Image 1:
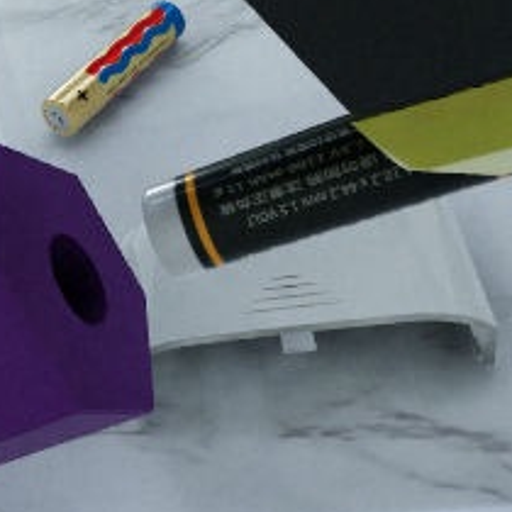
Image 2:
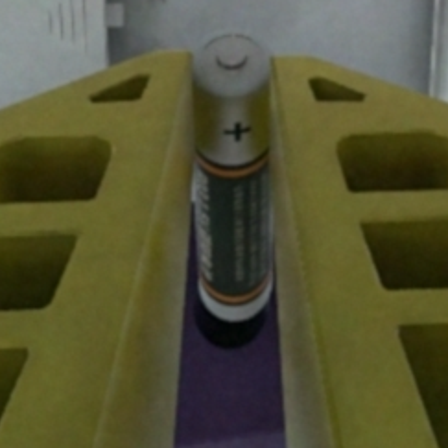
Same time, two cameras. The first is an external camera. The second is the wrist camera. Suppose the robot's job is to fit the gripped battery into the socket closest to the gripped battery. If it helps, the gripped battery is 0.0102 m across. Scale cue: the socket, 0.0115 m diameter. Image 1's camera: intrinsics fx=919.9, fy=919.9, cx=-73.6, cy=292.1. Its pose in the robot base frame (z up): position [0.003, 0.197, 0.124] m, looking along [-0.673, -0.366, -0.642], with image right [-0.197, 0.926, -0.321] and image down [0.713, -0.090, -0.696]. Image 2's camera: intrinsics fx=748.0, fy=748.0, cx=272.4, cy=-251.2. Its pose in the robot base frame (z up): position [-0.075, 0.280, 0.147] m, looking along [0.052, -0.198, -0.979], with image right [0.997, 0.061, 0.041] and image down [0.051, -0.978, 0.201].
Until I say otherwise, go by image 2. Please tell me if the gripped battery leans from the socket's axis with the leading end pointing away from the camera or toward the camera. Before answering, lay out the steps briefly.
Leading end at (235, 283)
30 mm back along its center line: (233, 138)
If it were straight, that would be at (234, 170)
The difference has a component of 33.5 px away from the camera
At about 8.2 px/mm, that's 33.5 / 8.2 = 4.1 mm
Its rear end leans asin(4.1 / 30) = 8° that way, so its leading end points toward the camera
Answer: toward
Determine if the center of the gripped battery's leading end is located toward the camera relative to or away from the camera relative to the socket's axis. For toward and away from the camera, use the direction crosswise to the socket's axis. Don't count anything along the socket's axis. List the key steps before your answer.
Image 2: leading end at (235, 283), socket at (230, 302)
Image 1: leading end at (157, 235), socket at (79, 279)
Let g be the gap along the axis, d the offset away from image 2's camera, and s the offset to the right in image 2
s ≈ 0.8 mm
In image 2 it looks 2.2 mm out along the axis: 0.35 g + 0.94 d - 0.01 s = 2.2
In image 1 it looks 9.2 mm out along the axis: 0.91 g + 0.26 d - 0.31 s = 9.2
Solving: g = 10.9 mm, d = -1.7 mm
Answer: toward
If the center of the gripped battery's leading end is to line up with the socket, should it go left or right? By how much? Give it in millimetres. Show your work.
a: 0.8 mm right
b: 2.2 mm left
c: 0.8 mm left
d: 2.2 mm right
Leading end at (235, 283), socket at (230, 302)
Gap along the axis ≈ 10.8 mm
Pushed straight in, it lands at (236, 315)
Its miss has a component of 5.2 px right
Scale that way ≈ 6.69 px/mm
Offset = 5.2 / 6.69 = 0.8 mm
Answer: c
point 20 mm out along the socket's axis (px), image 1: (246, 203)
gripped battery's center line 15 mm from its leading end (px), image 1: (304, 185)
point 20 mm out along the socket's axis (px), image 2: (229, 239)
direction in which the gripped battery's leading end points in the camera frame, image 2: [-0.01, 0.90, 0.43]
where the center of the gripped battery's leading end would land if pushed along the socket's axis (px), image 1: (70, 275)
